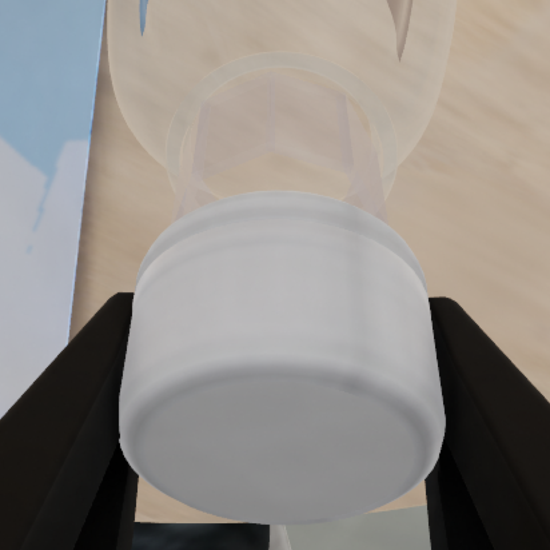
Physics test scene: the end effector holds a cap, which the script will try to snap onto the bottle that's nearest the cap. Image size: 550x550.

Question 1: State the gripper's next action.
Tilt the cap's tail end 11° towards the camera, pivoting on its leading end. Move the cap 1.3 mm away from the camera. Then slide it straight on.
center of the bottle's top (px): [277, 233]
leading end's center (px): [280, 276]
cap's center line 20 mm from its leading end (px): [278, 440]
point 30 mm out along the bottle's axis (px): [277, 431]
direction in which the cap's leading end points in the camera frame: [0.04, -0.63, 0.78]
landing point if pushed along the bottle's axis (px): [280, 225]
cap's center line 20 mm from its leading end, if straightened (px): [281, 416]
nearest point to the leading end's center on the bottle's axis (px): [277, 284]
